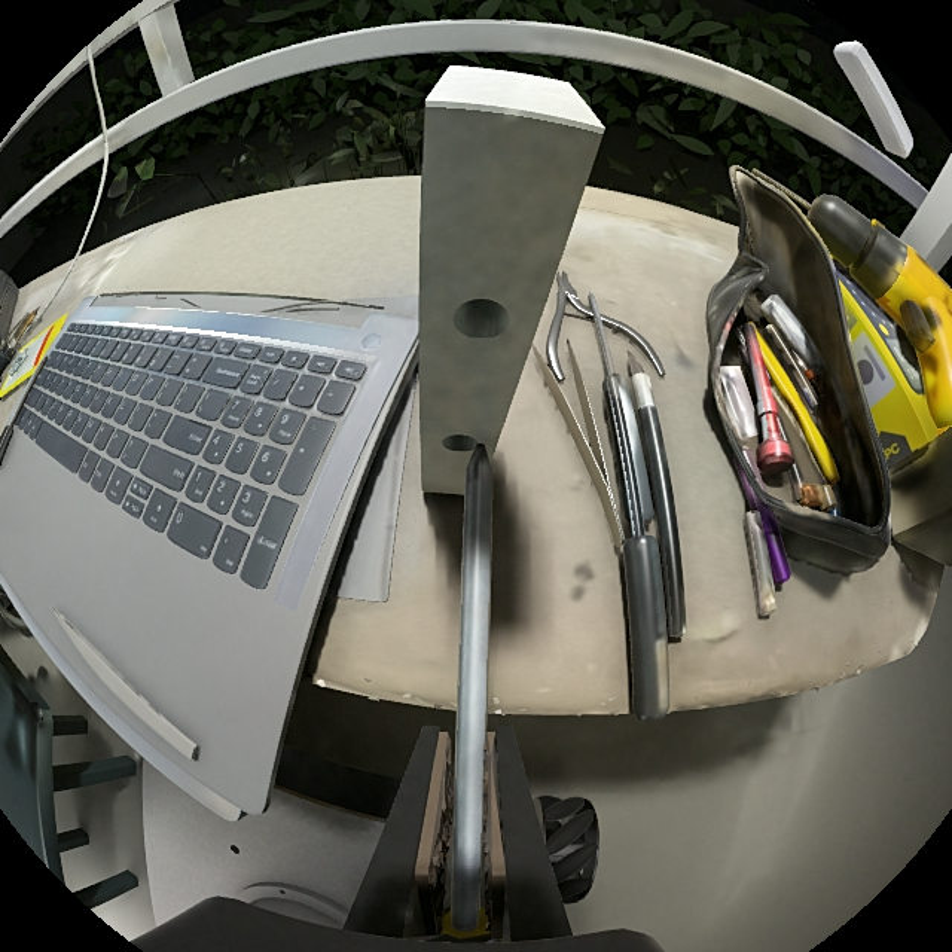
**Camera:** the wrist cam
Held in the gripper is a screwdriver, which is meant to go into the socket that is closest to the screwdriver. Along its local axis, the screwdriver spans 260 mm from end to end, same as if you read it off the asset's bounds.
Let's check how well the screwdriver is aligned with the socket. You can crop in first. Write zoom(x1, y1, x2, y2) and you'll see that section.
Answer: zoom(420, 400, 570, 550)
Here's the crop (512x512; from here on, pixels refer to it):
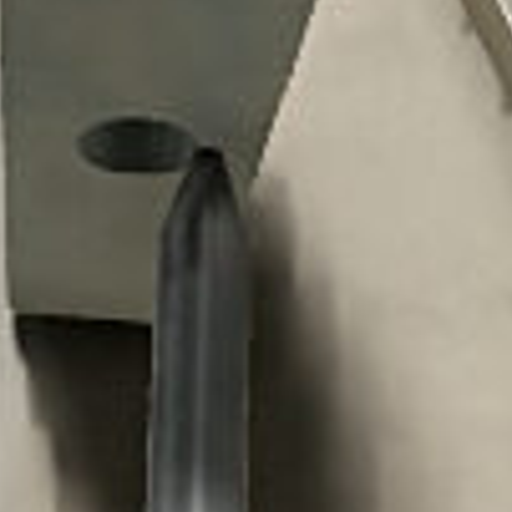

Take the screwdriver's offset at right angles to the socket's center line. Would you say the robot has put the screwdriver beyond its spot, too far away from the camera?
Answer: No

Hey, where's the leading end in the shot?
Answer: (206, 145)

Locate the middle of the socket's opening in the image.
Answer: (137, 148)

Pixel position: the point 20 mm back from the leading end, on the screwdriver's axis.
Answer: (200, 365)

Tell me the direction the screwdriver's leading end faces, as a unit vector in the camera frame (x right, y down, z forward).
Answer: [0.03, -0.92, 0.39]

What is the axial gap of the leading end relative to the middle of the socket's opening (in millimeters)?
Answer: 0.8 mm

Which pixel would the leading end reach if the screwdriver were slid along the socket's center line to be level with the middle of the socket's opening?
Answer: (207, 138)
